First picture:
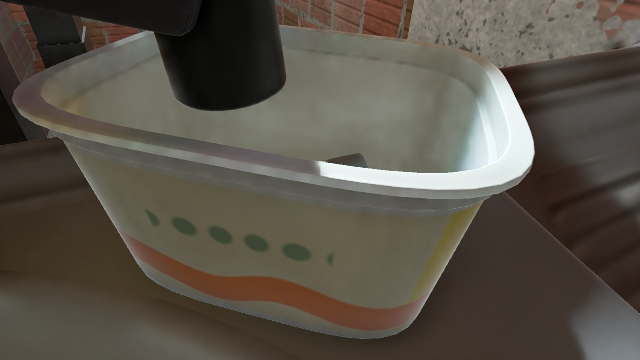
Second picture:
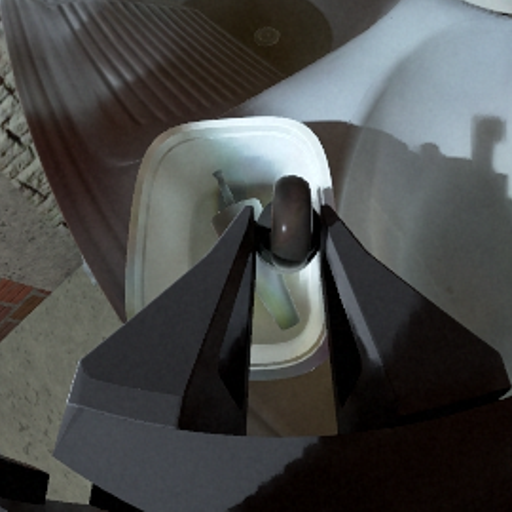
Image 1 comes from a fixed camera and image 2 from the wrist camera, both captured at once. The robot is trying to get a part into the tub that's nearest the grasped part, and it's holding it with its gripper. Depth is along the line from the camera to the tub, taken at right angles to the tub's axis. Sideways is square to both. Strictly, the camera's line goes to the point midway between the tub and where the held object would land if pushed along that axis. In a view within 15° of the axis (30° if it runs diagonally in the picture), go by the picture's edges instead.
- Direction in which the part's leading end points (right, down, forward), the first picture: [0.05, 0.77, 0.63]
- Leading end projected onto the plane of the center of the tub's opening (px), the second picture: [286, 246]
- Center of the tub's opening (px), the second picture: [226, 237]
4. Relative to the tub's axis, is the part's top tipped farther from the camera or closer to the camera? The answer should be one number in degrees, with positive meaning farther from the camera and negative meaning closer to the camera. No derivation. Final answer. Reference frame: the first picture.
-2
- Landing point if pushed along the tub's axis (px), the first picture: [233, 102]
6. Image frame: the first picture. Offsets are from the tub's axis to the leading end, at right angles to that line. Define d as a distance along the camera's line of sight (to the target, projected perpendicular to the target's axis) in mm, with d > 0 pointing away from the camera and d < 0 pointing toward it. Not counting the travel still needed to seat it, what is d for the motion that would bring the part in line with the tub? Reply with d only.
20
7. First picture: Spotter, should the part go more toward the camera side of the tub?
No
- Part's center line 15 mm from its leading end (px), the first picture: [215, 10]
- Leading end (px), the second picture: [286, 244]
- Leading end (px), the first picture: [231, 86]
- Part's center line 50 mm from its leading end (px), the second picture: [292, 213]
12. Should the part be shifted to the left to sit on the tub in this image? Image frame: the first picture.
No
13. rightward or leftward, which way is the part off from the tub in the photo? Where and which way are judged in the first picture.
leftward
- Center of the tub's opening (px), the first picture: [289, 69]
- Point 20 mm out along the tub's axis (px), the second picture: [215, 223]
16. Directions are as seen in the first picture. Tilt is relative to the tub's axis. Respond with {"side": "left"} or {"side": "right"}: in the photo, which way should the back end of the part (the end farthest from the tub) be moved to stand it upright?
{"side": "right"}
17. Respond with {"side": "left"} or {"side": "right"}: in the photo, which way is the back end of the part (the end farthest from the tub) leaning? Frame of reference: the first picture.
{"side": "left"}
